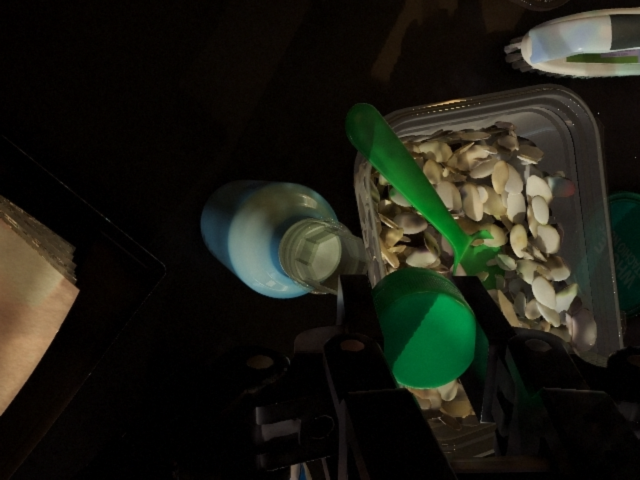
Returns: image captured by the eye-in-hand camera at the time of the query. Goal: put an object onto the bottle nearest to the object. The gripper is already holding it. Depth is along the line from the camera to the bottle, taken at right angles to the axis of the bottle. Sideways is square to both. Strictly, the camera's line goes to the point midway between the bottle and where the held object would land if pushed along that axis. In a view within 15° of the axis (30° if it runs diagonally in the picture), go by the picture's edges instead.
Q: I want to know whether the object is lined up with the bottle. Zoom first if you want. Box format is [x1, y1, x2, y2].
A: [220, 170, 470, 420]
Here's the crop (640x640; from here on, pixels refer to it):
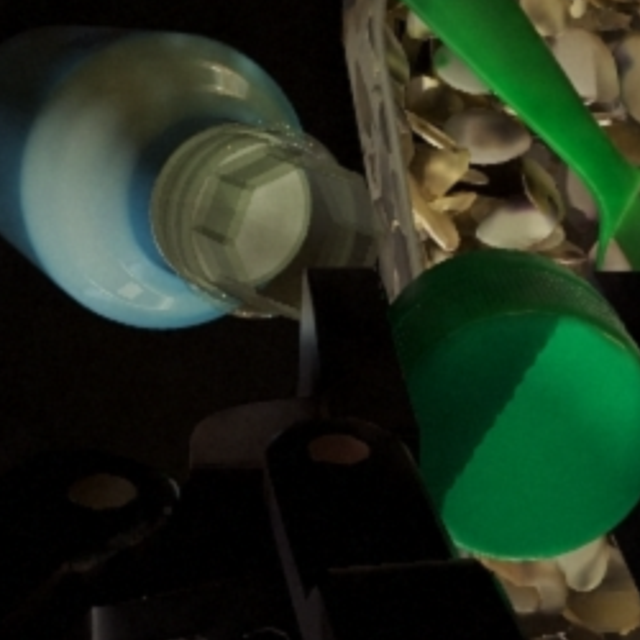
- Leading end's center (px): (492, 366)
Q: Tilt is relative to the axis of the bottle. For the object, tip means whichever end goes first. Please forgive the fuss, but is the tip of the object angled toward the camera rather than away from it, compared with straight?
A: No
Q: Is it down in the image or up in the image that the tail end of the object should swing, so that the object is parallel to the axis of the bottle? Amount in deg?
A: 14° up
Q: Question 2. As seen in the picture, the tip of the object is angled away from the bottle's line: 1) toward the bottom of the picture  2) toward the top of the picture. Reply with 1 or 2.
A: 2
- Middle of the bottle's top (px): (305, 239)
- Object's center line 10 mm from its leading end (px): (511, 404)
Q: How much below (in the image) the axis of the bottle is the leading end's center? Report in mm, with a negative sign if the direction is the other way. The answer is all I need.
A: 4.3
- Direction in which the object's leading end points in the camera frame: [-0.04, -0.24, 0.97]
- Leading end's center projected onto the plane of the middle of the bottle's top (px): (355, 300)
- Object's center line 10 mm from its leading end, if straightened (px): (539, 389)
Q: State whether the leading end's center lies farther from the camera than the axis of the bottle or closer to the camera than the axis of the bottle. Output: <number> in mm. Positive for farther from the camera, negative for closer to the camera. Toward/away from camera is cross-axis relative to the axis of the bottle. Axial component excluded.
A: 9.3
